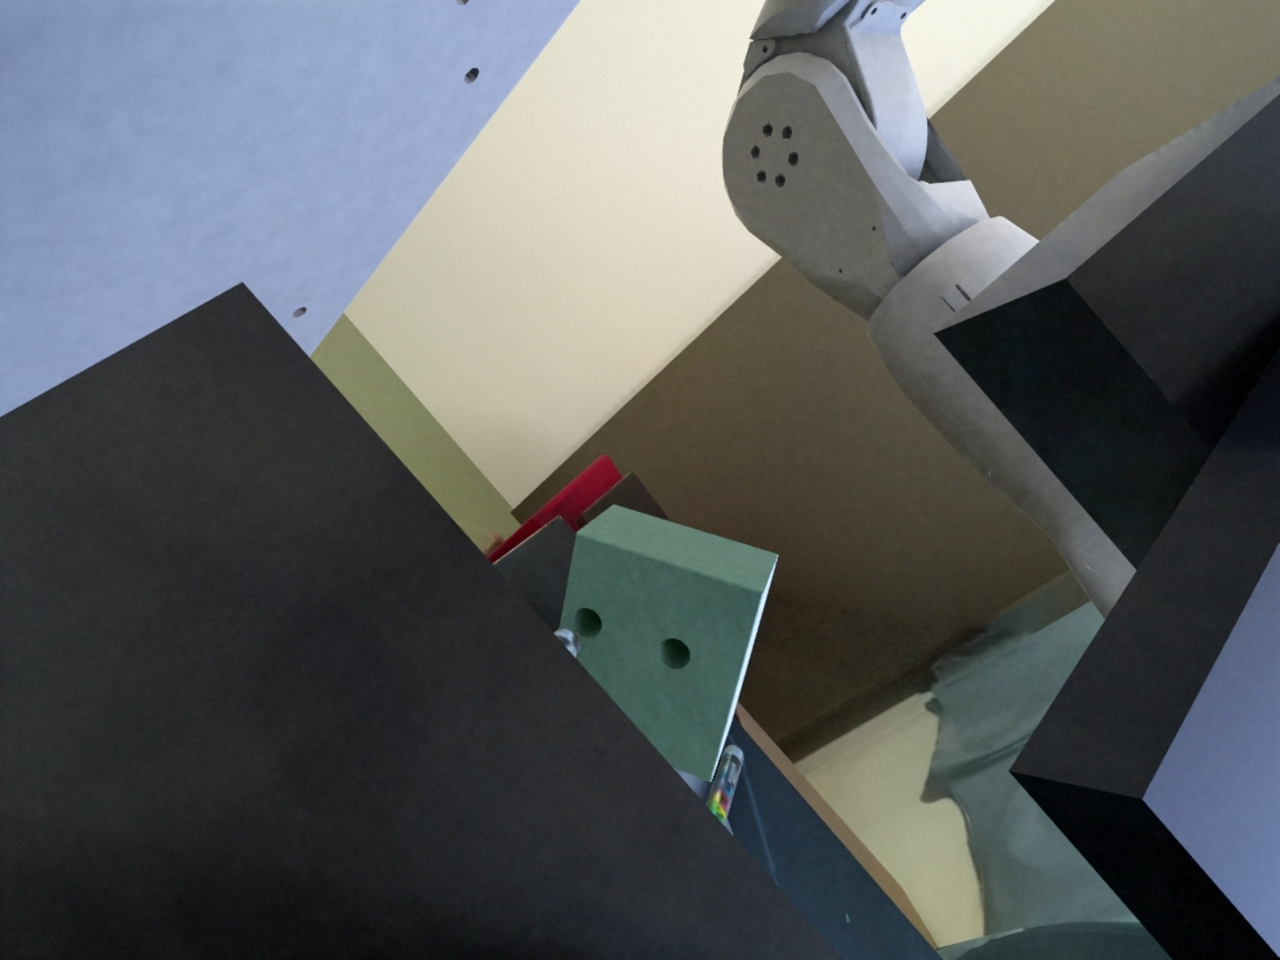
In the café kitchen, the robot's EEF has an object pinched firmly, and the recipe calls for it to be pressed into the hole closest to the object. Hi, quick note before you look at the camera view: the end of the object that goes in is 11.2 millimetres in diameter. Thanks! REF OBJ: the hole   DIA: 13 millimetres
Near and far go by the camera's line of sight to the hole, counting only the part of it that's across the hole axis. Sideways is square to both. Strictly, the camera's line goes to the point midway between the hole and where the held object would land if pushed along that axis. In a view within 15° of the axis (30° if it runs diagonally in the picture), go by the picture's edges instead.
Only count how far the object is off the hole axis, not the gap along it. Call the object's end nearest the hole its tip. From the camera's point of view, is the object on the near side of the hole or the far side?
The near side.

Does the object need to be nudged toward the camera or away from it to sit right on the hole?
Away from it

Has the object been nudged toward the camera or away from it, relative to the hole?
Toward it

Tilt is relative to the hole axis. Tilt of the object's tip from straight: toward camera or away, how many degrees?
Away, 14.8°
